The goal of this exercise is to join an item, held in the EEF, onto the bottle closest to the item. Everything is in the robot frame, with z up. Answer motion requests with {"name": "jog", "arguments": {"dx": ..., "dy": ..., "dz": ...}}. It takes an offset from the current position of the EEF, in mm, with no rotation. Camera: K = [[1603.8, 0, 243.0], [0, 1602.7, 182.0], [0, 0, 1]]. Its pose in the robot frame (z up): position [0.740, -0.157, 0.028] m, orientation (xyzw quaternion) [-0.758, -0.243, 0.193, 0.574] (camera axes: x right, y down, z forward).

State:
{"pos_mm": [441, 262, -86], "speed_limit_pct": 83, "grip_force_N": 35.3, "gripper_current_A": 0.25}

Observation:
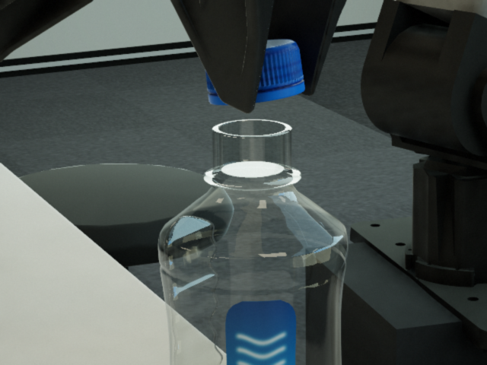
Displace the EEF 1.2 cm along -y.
{"name": "jog", "arguments": {"dx": 0, "dy": -12, "dz": 0}}
